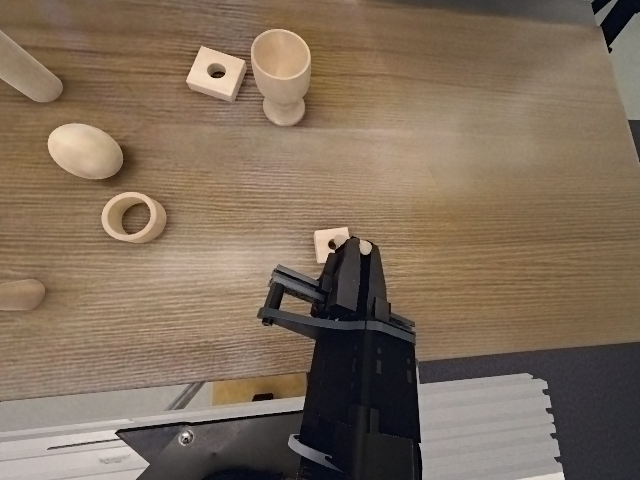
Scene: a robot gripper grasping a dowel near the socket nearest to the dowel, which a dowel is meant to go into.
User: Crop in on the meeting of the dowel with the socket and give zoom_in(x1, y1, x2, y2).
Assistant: zoom_in(290, 170, 390, 270)
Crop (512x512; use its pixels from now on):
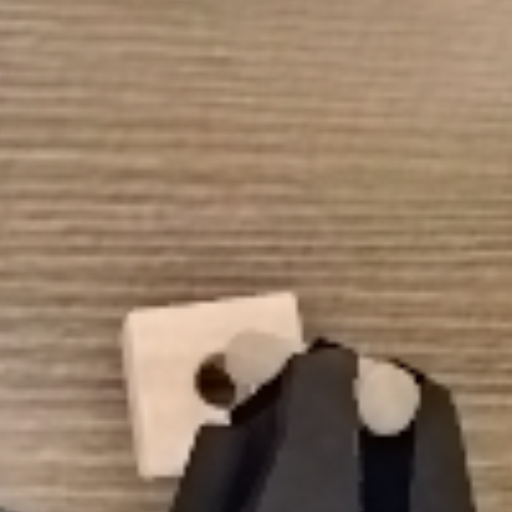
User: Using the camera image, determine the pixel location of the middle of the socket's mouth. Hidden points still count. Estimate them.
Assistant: [224, 379]
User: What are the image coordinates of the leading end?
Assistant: [249, 355]
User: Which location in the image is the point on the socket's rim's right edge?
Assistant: [252, 380]
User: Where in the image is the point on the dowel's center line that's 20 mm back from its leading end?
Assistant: [296, 369]
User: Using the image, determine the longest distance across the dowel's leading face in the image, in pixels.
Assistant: 53
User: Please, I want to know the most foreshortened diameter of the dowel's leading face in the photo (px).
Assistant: 49
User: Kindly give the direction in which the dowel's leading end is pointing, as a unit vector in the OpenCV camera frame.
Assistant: [-0.28, -0.10, 0.96]
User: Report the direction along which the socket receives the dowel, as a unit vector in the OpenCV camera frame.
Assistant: [-0.11, 0.16, 0.98]
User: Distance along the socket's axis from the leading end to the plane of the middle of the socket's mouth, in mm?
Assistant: Hard to tell when looking along the axis: roughly 0 to 19 mm. A look from the side would settle it.
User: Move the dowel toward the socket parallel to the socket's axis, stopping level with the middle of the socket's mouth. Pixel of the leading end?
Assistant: [244, 359]
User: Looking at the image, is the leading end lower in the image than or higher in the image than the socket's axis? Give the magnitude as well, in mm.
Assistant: 4 mm higher
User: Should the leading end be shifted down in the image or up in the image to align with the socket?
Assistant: down
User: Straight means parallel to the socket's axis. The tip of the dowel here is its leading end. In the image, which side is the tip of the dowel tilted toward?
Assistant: Left
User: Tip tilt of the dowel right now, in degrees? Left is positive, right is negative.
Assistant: +10°
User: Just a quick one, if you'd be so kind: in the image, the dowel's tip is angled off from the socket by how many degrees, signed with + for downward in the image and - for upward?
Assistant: -15°
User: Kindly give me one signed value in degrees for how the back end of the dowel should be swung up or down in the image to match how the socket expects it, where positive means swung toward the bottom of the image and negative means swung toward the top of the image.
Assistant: -15°
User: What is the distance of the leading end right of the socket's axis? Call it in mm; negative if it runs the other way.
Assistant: +4
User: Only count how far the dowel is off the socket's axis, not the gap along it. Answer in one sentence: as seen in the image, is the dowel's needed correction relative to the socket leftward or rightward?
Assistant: Its needed correction is leftward.
